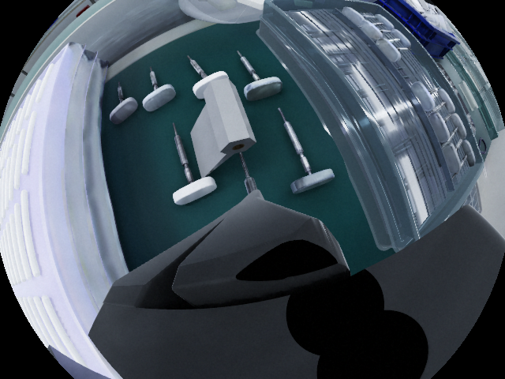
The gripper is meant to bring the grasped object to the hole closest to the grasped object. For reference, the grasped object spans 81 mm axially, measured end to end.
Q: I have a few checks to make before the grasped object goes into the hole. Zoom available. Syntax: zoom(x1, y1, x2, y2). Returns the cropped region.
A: zoom(190, 120, 290, 220)
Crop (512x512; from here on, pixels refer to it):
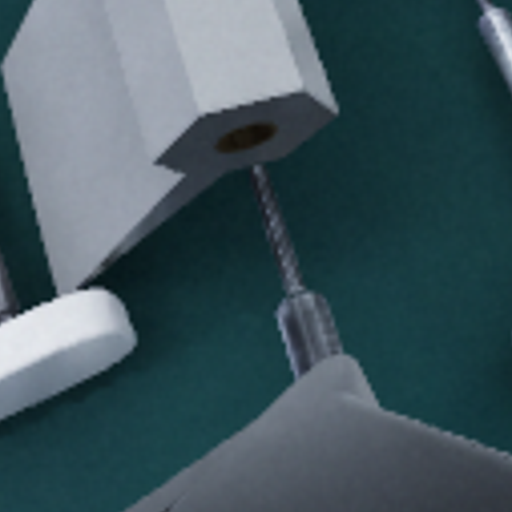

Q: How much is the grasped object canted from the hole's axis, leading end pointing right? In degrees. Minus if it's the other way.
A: 0

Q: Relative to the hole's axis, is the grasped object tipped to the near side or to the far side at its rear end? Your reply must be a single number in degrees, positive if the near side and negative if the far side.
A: 12

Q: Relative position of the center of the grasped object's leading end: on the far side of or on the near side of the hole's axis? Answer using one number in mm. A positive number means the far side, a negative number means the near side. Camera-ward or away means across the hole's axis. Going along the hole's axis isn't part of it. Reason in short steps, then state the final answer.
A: Leading end at (256, 167), hole at (246, 138)
Gap along the axis ≈ 2.8 mm
Pushed straight in, it lands at (249, 147)
Its miss has a component of 10.2 px to the far side
Scale that way ≈ 2.89 px/mm
Offset = 10.2 / 2.89 = 3.5 mm
=> 3.5

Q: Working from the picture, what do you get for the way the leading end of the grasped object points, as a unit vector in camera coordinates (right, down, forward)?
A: [-0.29, -0.90, 0.31]

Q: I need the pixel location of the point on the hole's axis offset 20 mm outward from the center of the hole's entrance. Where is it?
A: (297, 293)

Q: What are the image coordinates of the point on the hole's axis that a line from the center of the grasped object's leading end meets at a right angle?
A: (253, 158)
